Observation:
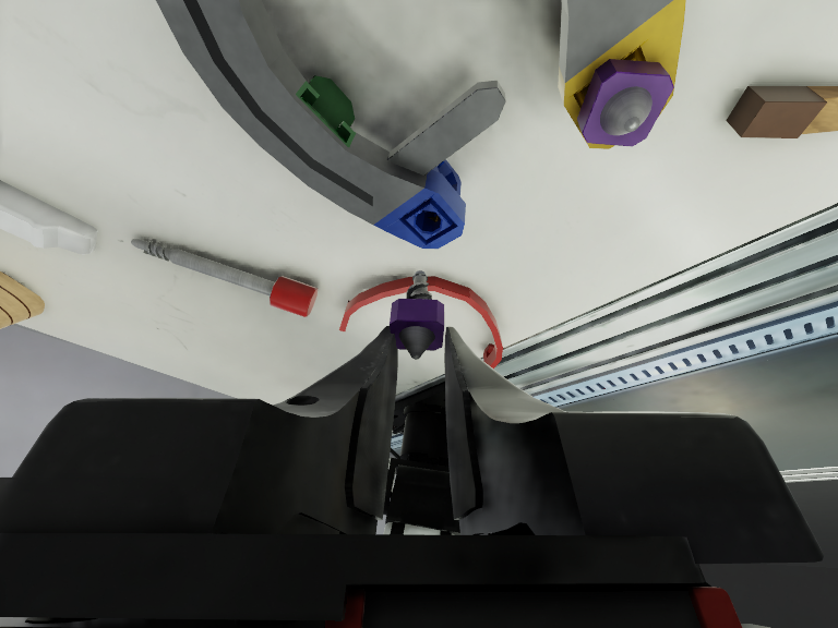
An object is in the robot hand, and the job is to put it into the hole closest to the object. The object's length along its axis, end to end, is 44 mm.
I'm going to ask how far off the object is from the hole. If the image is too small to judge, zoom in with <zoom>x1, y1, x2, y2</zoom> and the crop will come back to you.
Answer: <zoom>320, 170, 470, 320</zoom>
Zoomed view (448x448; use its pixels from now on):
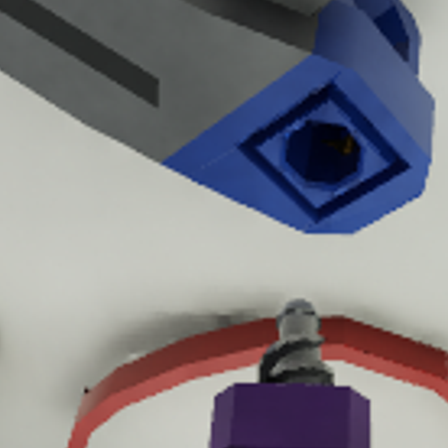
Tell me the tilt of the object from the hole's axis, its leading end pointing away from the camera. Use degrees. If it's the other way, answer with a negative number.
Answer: 1
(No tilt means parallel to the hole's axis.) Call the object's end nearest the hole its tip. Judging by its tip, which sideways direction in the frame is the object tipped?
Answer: Left
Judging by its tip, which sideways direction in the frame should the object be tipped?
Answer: Right
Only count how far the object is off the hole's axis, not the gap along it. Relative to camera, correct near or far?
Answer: Near
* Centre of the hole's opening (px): (322, 156)
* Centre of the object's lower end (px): (299, 310)
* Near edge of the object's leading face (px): (301, 295)
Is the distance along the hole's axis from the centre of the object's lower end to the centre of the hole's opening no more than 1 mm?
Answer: No
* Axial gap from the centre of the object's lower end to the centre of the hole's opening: 25.2 mm
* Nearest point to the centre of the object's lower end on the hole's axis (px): (304, 266)
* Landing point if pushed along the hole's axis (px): (316, 201)
